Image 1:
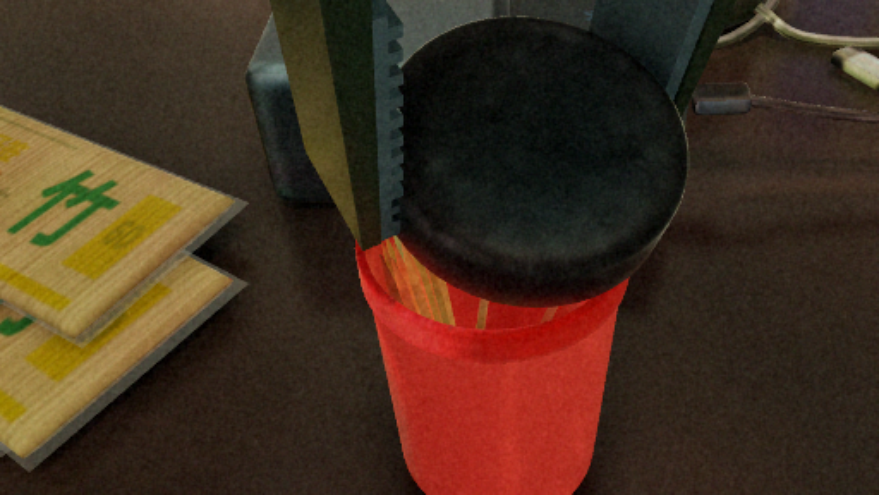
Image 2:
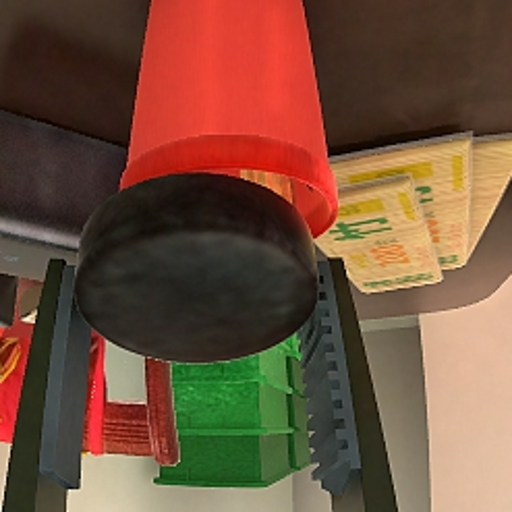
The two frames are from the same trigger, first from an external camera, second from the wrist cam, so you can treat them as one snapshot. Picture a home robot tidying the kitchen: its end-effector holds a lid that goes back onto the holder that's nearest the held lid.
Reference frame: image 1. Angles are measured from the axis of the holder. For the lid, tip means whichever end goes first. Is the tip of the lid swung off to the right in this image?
No.
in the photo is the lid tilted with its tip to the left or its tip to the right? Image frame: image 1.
left
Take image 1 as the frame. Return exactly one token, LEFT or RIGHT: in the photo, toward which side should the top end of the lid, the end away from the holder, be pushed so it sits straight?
LEFT
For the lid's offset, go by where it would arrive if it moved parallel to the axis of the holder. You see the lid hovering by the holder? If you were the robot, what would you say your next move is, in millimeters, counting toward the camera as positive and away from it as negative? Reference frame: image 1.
+4.4 mm
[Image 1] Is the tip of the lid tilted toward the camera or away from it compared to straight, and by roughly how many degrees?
Away from the camera, 18°
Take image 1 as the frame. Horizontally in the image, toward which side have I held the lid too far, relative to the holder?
The right.
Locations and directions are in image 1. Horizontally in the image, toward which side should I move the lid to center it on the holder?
The left.
